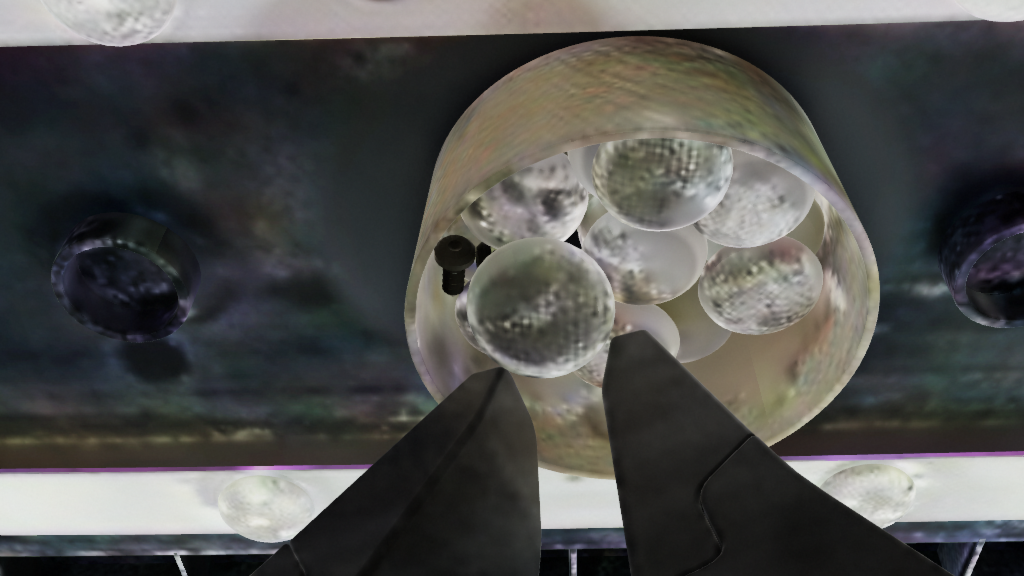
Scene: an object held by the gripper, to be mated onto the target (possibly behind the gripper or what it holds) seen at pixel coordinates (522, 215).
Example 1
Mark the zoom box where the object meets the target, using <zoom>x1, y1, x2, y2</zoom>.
<zoom>350, 110, 710, 470</zoom>
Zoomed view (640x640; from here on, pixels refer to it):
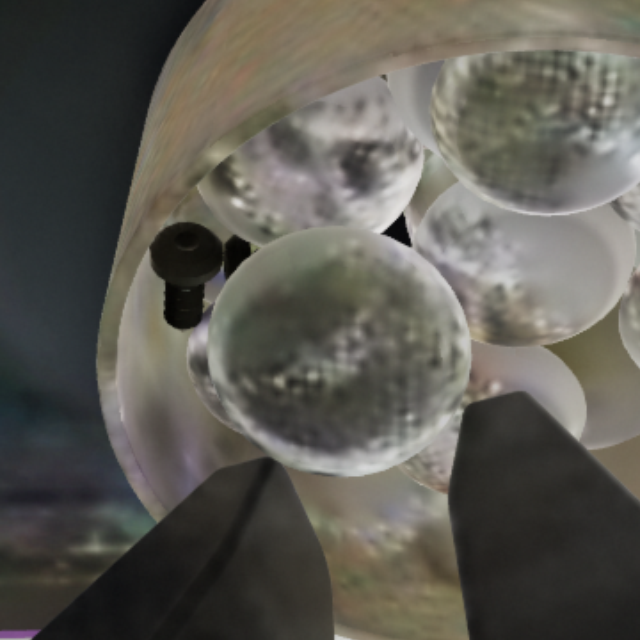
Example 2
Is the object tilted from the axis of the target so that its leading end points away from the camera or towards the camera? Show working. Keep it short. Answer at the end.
If it were straight, the object would be seen about 41° from end-on
It's seen about 21° from end-on
Its back end leans 41 - 21 = 20° towards the camera, so its leading end points away from the camera
=> Away
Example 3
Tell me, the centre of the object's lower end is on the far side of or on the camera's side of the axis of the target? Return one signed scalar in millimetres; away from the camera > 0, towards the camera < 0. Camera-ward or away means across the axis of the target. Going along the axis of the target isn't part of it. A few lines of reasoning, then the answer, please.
Leading end at (339, 348), target at (306, 187)
Gap along the axis ≈ 15.3 mm
Pushed straight on, it lands at (338, 195)
Its miss has a component of 7.1 px away from the camera
Scale that way ≈ 12.2 px/mm
Offset = 7.1 / 12.2 = 0.6 mm
=> 0.6
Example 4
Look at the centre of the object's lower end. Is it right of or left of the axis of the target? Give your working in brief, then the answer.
Leading end at (339, 348), target at (306, 187)
Gap along the axis ≈ 15.3 mm
Pushed straight on, it lands at (338, 195)
Its miss has a component of 31.8 px right
Scale that way ≈ 15.14 px/mm
Offset = 31.8 / 15.14 = 2.1 mm
=> Right
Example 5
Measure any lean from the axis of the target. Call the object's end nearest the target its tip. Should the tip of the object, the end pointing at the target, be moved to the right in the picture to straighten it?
No
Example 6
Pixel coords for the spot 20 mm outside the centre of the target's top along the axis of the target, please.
(303, 394)
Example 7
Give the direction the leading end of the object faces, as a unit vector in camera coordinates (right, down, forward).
[0.11, -0.33, 0.94]
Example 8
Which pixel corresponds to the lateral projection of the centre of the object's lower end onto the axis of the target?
(304, 340)
